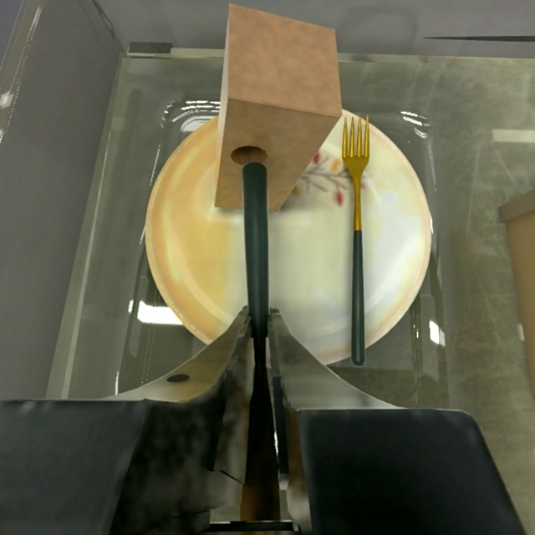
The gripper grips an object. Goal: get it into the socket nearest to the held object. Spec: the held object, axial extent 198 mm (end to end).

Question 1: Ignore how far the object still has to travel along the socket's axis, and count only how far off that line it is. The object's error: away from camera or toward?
Away from the camera.
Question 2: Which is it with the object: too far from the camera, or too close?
Too far from the camera, 6.1 mm.
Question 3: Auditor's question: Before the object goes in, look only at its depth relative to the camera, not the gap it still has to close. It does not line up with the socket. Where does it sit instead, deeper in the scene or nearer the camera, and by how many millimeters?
Deeper in the scene, 6.1 mm
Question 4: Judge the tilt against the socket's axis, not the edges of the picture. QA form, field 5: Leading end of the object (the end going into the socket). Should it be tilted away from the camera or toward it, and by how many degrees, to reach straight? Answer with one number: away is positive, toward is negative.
-2°
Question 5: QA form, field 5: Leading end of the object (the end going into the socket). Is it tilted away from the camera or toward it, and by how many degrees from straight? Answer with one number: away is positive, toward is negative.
2°
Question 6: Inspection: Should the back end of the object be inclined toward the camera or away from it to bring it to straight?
The back end should be inclined 2° away from the camera.
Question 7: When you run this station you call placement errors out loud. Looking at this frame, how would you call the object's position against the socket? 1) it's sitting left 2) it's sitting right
2
